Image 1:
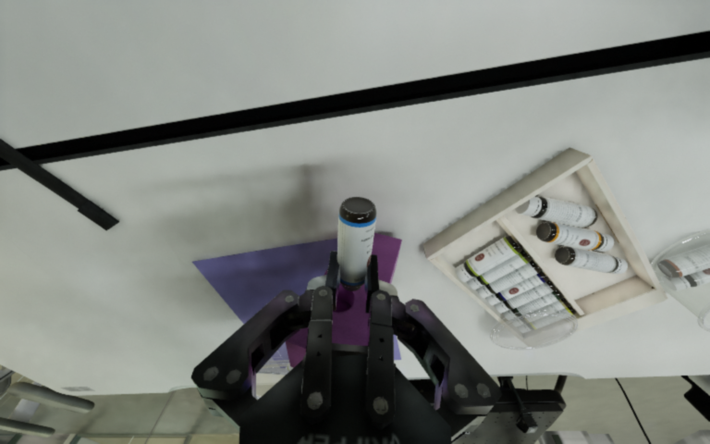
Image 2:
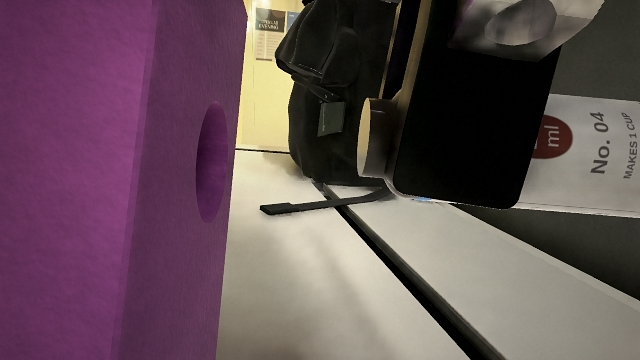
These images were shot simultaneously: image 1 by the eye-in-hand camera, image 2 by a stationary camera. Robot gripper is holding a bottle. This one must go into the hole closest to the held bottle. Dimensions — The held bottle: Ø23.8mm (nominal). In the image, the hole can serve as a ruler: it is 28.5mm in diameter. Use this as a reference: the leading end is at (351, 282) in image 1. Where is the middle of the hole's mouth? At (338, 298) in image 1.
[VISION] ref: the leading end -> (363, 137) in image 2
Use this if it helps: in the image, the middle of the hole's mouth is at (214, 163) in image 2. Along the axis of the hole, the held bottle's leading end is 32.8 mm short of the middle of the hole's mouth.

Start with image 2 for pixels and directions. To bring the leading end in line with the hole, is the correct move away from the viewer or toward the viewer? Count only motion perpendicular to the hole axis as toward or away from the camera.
Away

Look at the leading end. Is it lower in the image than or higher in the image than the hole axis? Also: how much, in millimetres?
Higher, 8.2 mm

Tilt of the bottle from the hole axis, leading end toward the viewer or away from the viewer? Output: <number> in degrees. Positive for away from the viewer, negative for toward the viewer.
1

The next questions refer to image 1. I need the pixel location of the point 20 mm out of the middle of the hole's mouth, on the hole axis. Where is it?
(339, 283)

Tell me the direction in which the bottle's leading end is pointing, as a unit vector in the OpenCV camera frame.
[-0.07, 0.81, 0.58]

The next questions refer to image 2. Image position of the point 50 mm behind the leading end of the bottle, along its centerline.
(599, 157)

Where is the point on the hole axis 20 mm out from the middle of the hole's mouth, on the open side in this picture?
(299, 169)

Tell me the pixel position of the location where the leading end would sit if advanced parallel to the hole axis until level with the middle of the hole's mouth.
(202, 124)

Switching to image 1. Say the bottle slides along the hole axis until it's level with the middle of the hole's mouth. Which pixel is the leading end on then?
(349, 308)

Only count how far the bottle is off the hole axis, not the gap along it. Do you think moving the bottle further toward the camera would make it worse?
Yes
